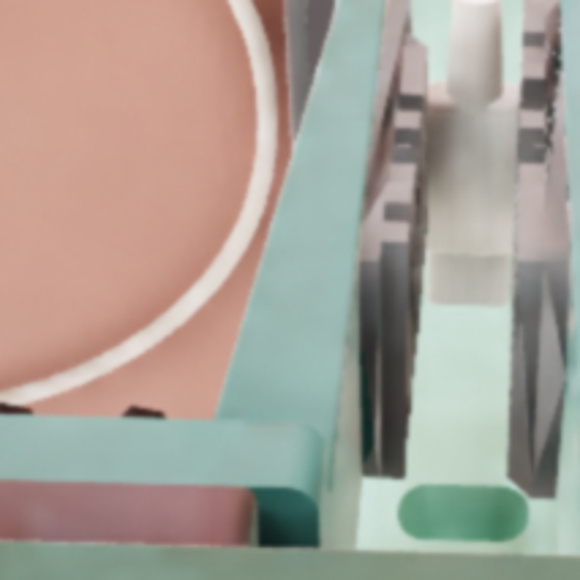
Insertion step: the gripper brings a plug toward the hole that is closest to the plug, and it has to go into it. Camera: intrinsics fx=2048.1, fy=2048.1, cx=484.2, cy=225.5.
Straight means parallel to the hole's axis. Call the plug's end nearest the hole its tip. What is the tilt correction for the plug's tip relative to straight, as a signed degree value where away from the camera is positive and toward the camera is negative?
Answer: +3°

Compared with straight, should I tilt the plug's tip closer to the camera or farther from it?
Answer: Farther from the camera.

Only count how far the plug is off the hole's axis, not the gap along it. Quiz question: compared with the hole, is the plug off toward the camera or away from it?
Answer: Away from it

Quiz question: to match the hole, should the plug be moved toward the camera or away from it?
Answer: Toward it

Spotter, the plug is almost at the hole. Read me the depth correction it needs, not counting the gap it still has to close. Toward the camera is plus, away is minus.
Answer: +8.5 mm
